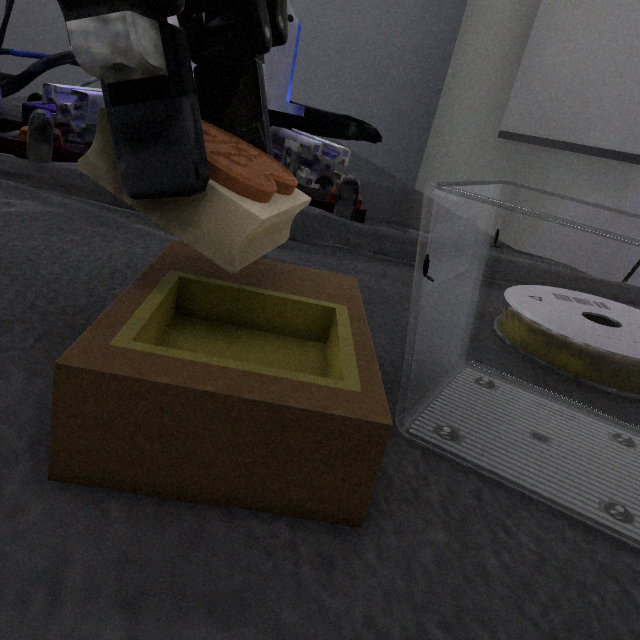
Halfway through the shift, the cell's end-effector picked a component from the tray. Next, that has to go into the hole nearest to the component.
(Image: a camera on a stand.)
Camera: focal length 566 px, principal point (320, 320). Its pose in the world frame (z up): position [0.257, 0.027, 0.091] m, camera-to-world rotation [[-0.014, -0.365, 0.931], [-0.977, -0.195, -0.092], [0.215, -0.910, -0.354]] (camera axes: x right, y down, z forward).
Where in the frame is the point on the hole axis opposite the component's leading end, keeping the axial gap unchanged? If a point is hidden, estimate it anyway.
(264, 245)
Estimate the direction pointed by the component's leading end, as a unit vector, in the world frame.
[0.08, 0.32, -0.94]
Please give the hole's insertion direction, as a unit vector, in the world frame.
[0.00, 0.00, -1.00]
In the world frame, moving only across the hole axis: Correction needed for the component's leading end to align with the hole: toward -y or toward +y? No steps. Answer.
-y
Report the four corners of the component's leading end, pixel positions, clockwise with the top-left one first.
(74, 167), (166, 159), (286, 241), (232, 275)
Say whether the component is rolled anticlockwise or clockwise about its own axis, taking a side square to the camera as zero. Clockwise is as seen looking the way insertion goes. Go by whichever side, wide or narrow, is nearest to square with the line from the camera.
clockwise
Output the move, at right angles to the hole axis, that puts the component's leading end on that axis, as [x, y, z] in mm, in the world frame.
[-25.3, -23.7, 0.0]
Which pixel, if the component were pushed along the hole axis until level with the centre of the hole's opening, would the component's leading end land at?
(185, 278)
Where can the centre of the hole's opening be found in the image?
(250, 321)
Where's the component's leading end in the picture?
(194, 209)
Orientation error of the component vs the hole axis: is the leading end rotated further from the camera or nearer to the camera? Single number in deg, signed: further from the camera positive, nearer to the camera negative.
7
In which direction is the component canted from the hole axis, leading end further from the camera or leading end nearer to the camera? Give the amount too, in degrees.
7 degrees further
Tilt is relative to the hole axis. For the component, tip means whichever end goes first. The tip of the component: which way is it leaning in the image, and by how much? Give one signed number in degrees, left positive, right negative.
18°
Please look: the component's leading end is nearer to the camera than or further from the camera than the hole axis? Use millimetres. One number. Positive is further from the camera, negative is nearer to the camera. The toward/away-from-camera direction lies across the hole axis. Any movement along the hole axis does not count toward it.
27.6
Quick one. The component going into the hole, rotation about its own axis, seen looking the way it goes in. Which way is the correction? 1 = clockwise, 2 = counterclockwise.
2
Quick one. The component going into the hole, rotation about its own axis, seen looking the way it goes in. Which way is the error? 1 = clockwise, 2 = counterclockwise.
1
